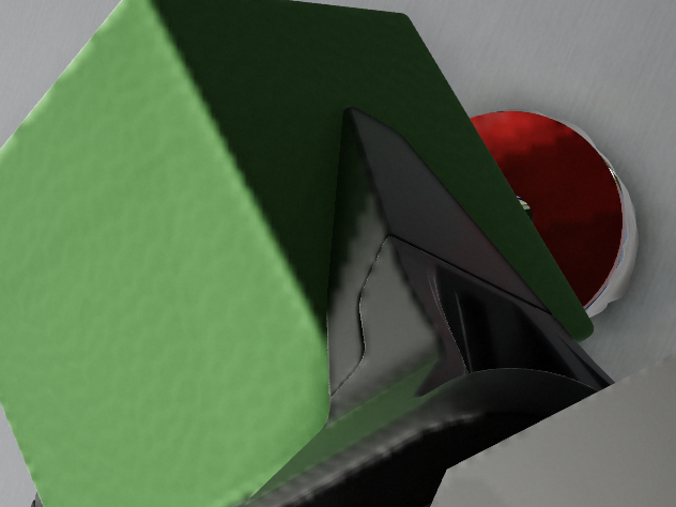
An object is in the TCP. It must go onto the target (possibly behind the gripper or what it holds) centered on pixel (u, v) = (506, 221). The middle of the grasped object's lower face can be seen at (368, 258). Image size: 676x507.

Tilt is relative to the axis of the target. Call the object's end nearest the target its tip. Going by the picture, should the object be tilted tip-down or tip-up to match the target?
tip-down

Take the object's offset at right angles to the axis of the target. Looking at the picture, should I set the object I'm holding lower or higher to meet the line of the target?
higher

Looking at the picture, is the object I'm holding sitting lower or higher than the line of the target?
lower

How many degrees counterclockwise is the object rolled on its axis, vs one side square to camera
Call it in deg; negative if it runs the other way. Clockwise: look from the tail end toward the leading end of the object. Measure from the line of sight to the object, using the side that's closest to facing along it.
21

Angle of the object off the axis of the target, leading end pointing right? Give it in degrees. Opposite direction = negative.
18

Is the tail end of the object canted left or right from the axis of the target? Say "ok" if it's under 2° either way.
Left

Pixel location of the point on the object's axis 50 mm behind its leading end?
(161, 299)

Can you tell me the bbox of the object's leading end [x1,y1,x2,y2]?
[195, 9, 601, 480]

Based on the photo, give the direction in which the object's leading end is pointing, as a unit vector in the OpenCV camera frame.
[0.66, -0.11, 0.74]

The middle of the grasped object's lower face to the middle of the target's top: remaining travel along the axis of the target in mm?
Unclear when looking along the axis: roughly 13 to 33 mm. A side view would settle it.

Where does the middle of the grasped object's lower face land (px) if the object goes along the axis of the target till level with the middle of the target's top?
(401, 262)
